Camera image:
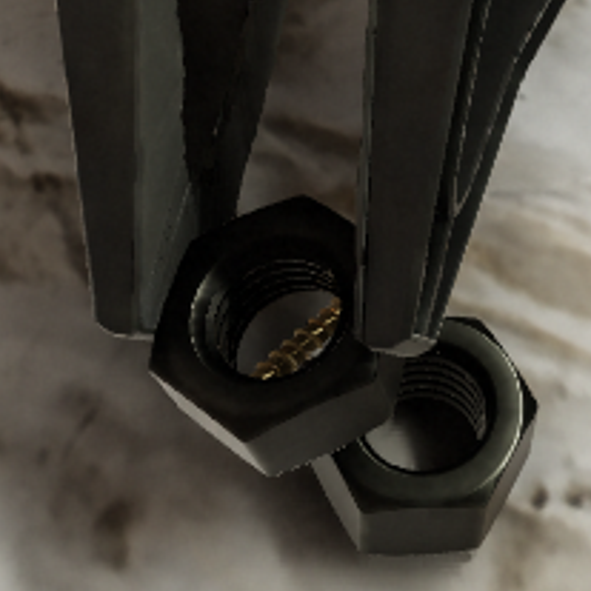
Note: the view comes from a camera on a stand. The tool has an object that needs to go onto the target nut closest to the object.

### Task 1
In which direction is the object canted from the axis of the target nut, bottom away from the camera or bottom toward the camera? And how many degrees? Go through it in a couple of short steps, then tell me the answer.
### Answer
Bottom at (301, 355)
10 mm back along its center line: (277, 314)
If it were straight, that would be at (298, 301)
The difference has a component of 10.3 px toward the camera
At about 9.67 px/mm, that's 10.3 / 9.67 = 1.1 mm
Its rear end leans asin(1.1 / 10) = 6° that way, so its bottom points away from the camera
Answer: 6 degrees away
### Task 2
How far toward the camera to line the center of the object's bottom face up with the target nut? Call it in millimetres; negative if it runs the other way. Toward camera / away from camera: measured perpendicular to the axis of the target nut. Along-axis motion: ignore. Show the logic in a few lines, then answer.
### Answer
Bottom at (301, 355), target nut at (425, 404)
Gap along the axis ≈ 6.6 mm
Pushed straight on, it lands at (302, 388)
Its miss has a component of 23.4 px away from the camera
Scale that way ≈ 9.27 px/mm
Offset = 23.4 / 9.27 = 2.5 mm
Answer: 2.5
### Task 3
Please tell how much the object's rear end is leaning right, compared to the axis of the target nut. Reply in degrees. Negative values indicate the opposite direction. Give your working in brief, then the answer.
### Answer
Bottom at (301, 355)
10 mm back along its center line: (277, 314)
If it were straight, that would be at (298, 301)
The difference has a component of 20.1 px left
At about 11.07 px/mm, that's 20.1 / 11.07 = 1.8 mm
Its rear end leans asin(1.8 / 10) = 10° that way, so its bottom points right
Answer: -10
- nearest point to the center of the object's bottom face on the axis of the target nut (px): (427, 372)
